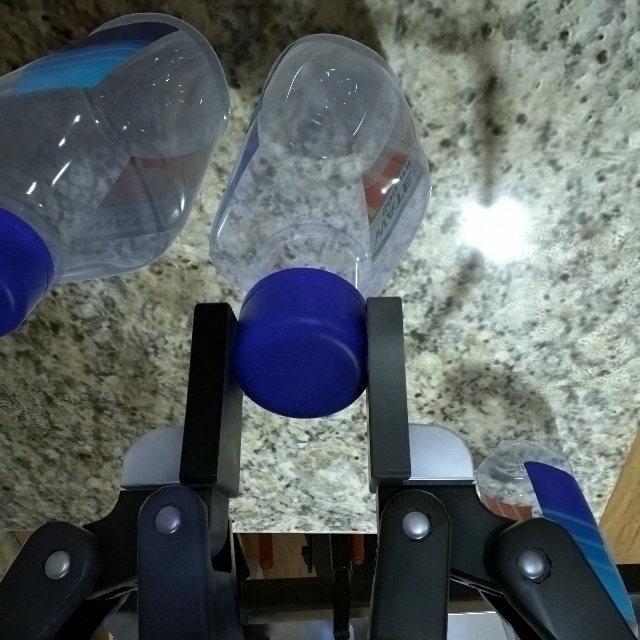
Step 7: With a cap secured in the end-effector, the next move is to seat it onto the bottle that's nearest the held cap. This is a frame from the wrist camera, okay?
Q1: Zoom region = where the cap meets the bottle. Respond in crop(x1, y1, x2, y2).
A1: crop(190, 190, 420, 420)
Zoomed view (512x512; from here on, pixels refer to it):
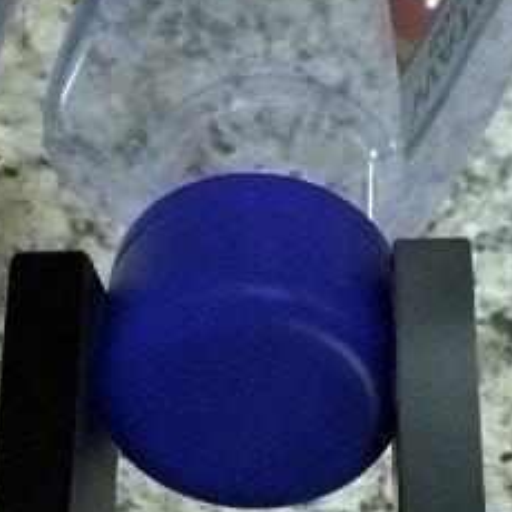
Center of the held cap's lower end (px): (256, 294)
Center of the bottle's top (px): (264, 267)
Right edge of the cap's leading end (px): (403, 307)
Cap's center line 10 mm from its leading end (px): (251, 356)
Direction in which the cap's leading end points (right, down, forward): [0.03, -0.62, 0.79]
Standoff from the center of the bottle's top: 7.9 mm
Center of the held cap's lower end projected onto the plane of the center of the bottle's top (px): (261, 250)

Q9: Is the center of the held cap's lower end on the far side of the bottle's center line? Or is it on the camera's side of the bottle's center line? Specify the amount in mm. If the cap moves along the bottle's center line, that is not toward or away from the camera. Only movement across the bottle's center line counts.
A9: 2.2 mm to the camera's side

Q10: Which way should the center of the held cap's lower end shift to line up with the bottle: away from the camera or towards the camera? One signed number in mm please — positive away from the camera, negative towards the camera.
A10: 2.2

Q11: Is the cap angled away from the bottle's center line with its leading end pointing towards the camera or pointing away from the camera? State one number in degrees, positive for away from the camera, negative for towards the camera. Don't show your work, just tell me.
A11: -0.7
